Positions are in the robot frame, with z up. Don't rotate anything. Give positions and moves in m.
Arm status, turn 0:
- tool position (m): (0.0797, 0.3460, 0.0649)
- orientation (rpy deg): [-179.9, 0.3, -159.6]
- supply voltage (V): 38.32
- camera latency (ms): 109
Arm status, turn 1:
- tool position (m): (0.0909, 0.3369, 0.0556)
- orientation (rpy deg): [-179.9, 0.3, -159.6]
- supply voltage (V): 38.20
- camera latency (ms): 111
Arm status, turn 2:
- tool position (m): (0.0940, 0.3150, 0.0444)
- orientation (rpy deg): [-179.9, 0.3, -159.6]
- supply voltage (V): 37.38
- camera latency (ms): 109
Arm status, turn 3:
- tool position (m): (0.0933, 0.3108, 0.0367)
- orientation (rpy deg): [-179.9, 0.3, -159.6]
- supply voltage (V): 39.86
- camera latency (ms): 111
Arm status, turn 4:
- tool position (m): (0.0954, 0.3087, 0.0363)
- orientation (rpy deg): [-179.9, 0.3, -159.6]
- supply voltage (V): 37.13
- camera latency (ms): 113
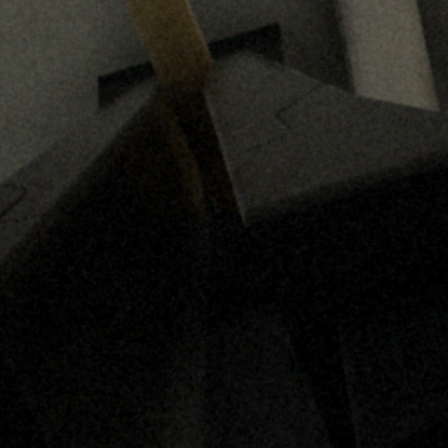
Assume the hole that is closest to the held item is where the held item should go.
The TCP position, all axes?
(0.0954, 0.3087, 0.0363)

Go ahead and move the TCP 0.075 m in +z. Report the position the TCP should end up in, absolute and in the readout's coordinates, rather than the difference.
(0.0954, 0.3087, 0.1113)

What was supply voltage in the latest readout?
37.13 V

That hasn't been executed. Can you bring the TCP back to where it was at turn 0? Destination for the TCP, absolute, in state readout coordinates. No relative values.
(0.0797, 0.3460, 0.0649)
